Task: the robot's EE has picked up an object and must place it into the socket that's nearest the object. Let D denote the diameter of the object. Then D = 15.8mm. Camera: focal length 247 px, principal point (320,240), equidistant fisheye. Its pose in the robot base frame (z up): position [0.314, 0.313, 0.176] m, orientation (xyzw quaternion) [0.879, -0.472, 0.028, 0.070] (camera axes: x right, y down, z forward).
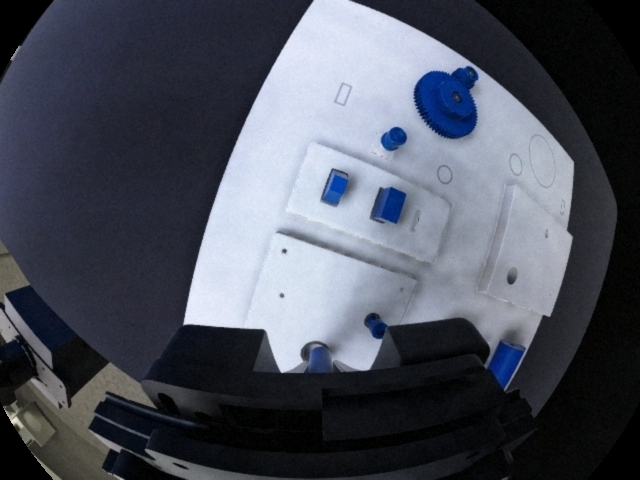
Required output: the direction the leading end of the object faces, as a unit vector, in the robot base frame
[-0.10, -0.18, -0.98]
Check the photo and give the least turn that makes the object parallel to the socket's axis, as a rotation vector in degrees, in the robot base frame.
[11, -6, 0]
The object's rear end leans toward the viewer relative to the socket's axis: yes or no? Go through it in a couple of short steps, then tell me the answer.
If it were straight, the object would be seen about 33° from end-on
It's seen about 22° from end-on
Its rear end leans 33 - 22 = 11° toward the viewer, so its leading end points away from the viewer
=> Yes
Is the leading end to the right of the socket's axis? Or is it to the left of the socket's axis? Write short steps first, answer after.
Leading end at (320,356), socket at (315,353)
Gap along the axis ≈ 3.5 mm
Pushed straight in, it lands at (319,353)
Its miss has a component of 4.7 px to the right
Scale that way ≈ 1.34 px/mm
Offset = 4.7 / 1.34 = 3.5 mm
=> Right
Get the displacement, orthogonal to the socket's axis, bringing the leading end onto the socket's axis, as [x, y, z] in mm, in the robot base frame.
[-1.9, 3.0, 0.0]
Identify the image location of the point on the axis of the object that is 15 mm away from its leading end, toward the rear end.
(320,363)
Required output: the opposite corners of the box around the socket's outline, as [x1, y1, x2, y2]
[303, 344, 326, 362]
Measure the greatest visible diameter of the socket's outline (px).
23 px
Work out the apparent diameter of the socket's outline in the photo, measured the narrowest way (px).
19 px
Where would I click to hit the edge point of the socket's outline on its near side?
(313,344)
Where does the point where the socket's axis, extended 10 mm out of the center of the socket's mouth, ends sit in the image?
(316,360)
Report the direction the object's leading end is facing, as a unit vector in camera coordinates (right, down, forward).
[-0.02, 0.09, 1.00]
